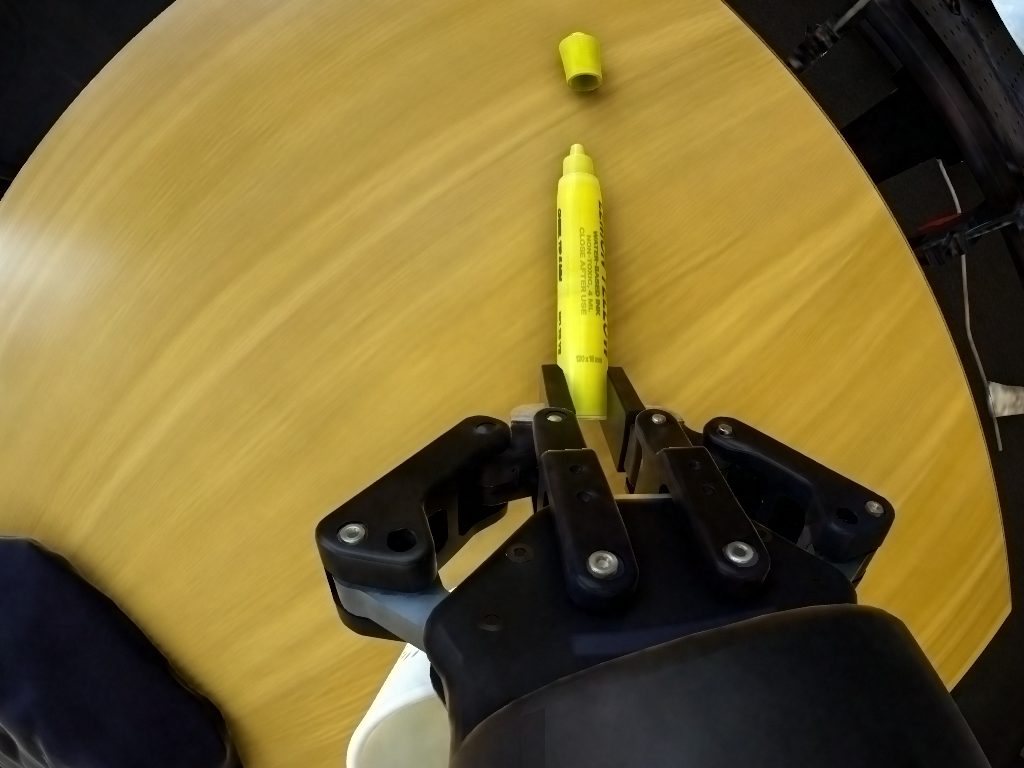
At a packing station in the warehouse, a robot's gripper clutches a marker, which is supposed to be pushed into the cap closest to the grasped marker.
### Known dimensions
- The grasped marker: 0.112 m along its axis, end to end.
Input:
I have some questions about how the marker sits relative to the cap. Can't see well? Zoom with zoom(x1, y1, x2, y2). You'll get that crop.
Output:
zoom(490, 20, 700, 230)
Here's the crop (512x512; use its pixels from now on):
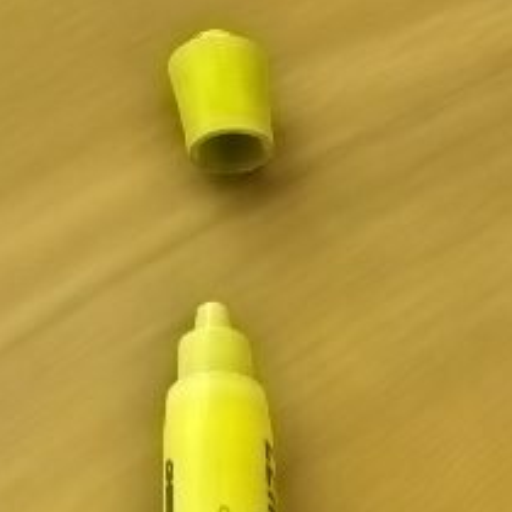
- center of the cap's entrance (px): (231, 151)
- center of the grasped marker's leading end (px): (211, 301)
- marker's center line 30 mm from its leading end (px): (218, 453)
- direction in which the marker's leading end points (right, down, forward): [0.02, -1.00, 0.10]
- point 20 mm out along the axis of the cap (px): (244, 240)
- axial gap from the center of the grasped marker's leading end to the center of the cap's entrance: 34.1 mm
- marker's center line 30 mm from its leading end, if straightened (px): (229, 462)
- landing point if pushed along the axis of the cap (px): (191, 142)
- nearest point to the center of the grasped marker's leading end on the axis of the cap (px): (253, 309)
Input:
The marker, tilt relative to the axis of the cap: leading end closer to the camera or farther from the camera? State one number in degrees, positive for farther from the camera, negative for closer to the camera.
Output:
8
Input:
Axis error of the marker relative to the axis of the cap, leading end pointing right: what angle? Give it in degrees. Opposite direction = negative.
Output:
3
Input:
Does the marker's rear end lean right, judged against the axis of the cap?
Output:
no
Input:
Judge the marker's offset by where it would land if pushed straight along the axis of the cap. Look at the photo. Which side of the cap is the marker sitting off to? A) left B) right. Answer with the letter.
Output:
A
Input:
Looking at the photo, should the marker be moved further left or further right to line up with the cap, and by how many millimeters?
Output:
Further right, 6.9 mm
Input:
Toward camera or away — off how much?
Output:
4.4 mm toward the camera.
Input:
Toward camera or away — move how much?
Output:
4.4 mm away from the camera.
